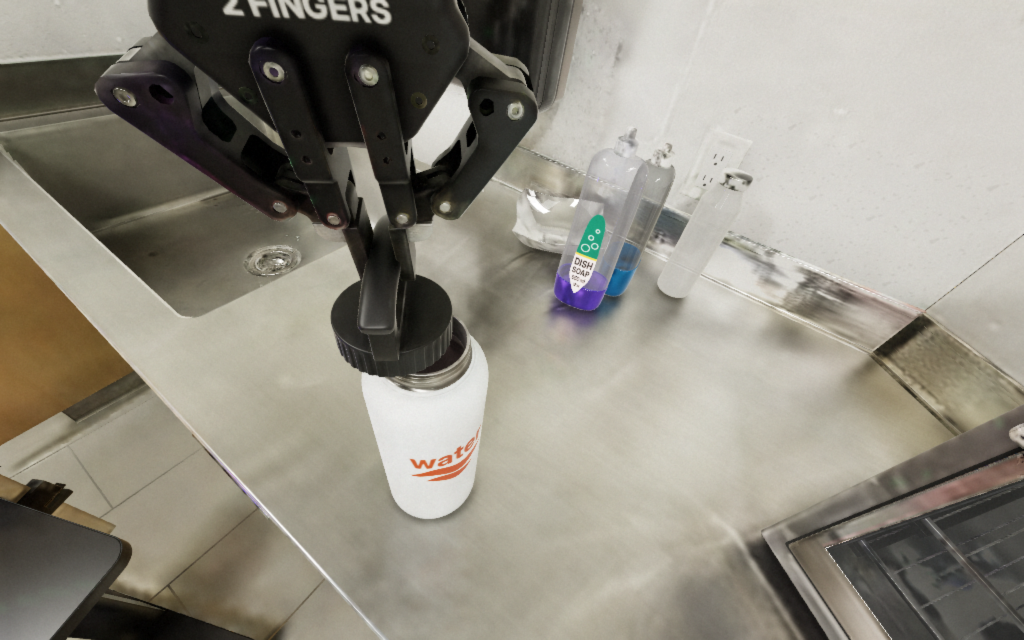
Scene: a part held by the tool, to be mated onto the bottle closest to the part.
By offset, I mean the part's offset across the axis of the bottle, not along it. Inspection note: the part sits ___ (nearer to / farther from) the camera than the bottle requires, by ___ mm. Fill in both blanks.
Nearer to, 1.9 mm
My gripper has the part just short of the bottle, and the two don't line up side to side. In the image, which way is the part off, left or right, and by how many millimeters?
Left, 17.0 mm
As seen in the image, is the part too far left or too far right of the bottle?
Too far left
